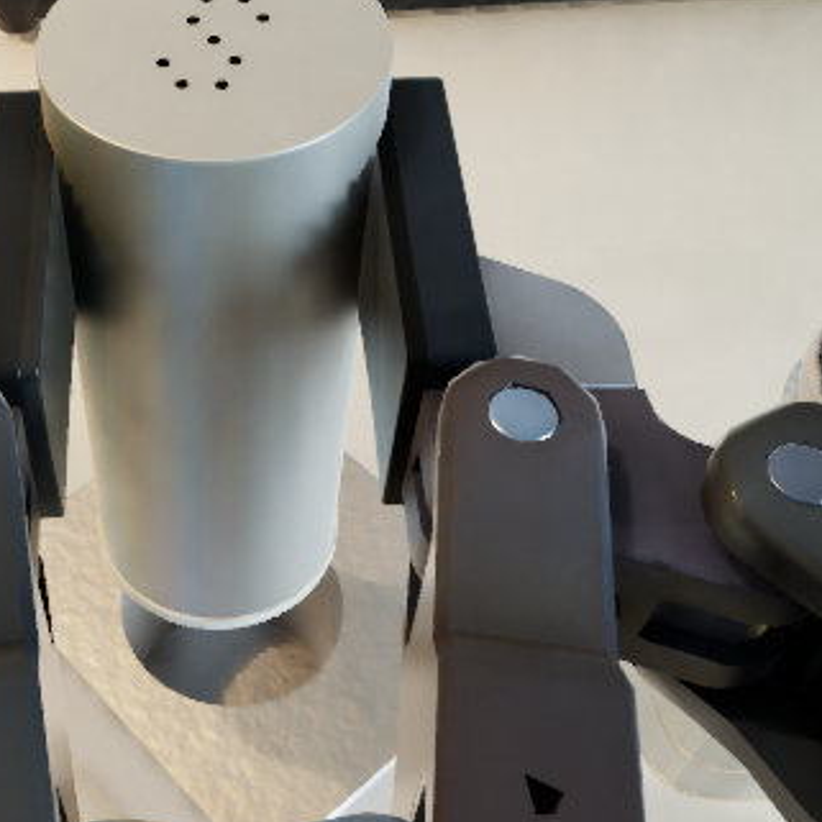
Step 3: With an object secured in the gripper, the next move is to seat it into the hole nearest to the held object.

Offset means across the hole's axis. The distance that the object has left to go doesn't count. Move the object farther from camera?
Yes
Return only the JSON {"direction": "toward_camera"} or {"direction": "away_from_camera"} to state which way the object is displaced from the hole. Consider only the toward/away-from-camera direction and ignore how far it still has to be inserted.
{"direction": "toward_camera"}
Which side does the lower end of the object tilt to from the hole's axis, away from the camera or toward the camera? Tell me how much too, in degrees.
Away, 0.5°
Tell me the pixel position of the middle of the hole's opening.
(231,603)
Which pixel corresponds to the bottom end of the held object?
(217,524)
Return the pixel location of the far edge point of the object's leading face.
(220,428)
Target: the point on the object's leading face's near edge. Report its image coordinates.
(214,631)
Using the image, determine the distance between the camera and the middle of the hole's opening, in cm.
20.7 cm
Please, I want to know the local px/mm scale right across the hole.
6.2
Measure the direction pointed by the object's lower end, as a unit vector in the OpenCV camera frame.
[0.03, 0.60, 0.80]
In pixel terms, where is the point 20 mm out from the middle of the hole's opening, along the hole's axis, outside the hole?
(234,536)
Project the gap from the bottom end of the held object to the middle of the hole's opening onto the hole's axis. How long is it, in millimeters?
31 mm
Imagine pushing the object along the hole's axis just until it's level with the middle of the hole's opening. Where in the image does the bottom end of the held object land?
(216,630)
